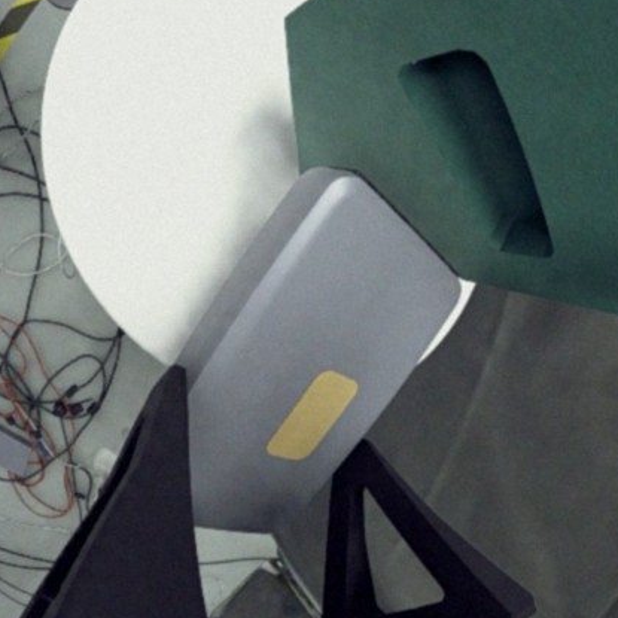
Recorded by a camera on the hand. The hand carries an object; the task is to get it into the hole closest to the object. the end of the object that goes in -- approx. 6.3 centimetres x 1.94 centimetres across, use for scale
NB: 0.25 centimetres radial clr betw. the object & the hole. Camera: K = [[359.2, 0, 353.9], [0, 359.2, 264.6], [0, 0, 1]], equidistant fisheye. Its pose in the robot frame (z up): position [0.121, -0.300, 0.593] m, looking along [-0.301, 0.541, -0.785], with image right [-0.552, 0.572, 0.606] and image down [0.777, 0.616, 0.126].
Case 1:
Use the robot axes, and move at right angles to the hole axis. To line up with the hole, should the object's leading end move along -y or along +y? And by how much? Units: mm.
4 mm -y
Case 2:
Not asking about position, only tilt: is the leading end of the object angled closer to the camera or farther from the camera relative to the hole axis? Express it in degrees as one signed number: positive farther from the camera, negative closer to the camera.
-14
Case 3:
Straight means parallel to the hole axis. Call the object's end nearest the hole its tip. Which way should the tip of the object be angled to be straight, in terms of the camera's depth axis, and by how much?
Away from the camera, 14°
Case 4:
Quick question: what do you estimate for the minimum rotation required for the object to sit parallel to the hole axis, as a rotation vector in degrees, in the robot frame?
[0, -11, -8]
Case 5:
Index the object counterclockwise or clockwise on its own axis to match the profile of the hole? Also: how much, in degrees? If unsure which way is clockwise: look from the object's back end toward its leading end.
1° clockwise
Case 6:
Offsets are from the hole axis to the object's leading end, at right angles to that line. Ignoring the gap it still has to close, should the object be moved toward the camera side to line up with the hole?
Yes
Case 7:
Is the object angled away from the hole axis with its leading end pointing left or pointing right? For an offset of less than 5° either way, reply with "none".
none
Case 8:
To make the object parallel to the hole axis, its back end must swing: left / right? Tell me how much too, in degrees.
1° right
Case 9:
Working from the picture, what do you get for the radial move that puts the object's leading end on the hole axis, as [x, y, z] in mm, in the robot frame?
[0.0, -4.3, 23.4]
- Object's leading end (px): [403, 225]
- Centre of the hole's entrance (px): [488, 172]
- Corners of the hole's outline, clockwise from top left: [390, 68], [478, 44], [556, 260], [489, 249]
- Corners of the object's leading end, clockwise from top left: [328, 163], [358, 167], [463, 277], [432, 263]
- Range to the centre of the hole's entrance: 9.7 cm
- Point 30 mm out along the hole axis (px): [437, 261]
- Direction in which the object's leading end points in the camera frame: [0.57, -0.82, 0.07]
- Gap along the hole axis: 16 mm
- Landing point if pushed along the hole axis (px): [429, 186]
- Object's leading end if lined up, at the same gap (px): [463, 217]
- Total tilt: 14°
